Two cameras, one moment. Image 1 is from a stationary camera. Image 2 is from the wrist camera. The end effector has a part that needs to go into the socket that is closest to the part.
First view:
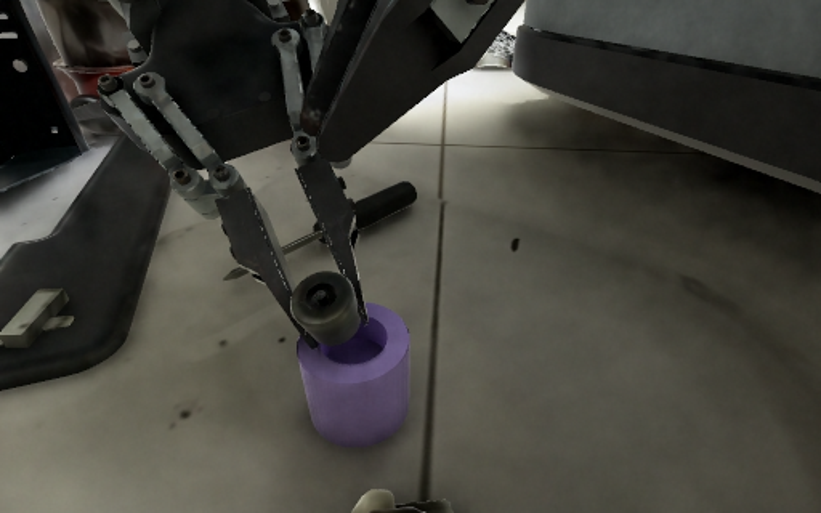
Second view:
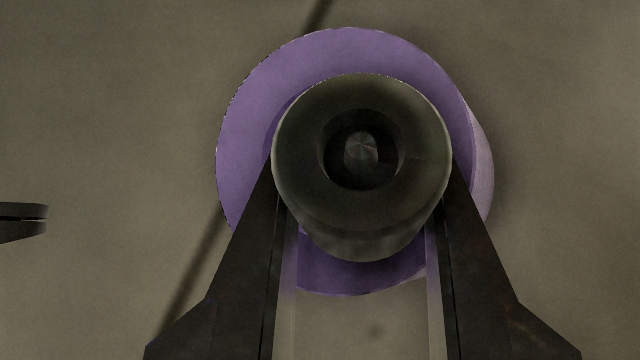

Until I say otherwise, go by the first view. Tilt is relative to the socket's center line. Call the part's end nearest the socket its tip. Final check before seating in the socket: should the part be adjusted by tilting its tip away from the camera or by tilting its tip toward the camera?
It should be adjusted by tilting its tip 18° toward the camera.
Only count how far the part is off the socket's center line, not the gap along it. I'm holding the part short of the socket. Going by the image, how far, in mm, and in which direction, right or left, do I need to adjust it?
5 mm, right
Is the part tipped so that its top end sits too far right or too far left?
left
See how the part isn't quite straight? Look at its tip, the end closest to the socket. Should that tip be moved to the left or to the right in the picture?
Left
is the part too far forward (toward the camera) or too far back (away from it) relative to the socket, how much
too far back, 5 mm
